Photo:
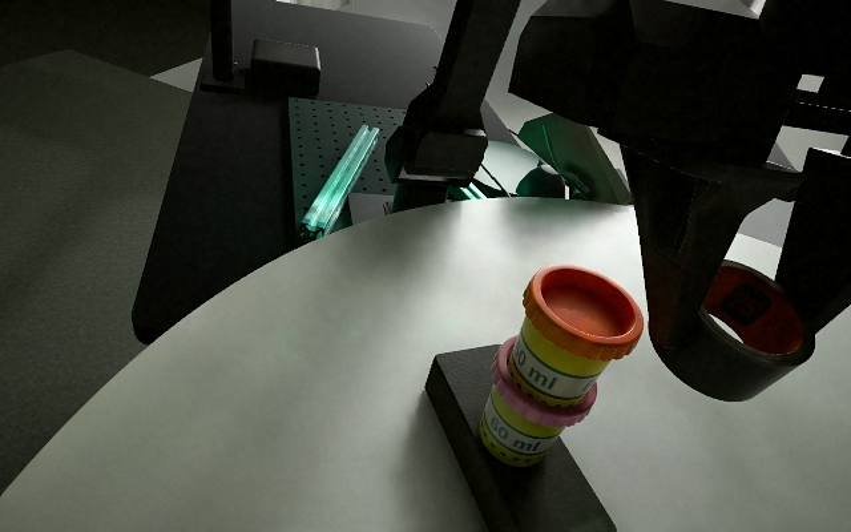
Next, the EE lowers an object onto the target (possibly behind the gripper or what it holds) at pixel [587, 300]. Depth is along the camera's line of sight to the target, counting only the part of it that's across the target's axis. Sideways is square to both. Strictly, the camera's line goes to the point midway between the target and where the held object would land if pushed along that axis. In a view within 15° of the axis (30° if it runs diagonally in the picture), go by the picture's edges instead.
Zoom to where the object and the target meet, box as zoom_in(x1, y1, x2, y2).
zoom_in(371, 52, 851, 532)
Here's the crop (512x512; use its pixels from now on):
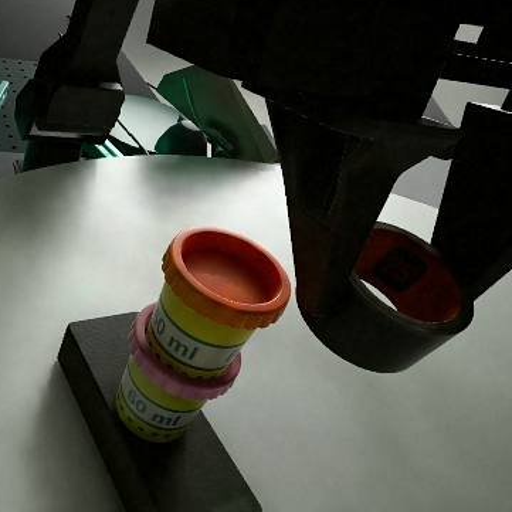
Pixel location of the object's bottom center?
(356, 314)
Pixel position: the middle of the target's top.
(230, 265)
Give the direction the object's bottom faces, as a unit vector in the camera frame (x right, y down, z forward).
[-0.20, 0.65, 0.73]
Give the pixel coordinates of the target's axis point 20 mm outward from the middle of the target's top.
(252, 226)
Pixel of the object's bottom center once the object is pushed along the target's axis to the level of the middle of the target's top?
(344, 329)
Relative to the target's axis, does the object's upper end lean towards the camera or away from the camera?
Towards
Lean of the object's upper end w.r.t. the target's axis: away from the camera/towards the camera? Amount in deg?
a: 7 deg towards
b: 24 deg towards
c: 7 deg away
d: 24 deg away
a
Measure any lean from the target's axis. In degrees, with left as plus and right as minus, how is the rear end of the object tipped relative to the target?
-6°
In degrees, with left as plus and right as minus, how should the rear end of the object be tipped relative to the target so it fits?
+6°
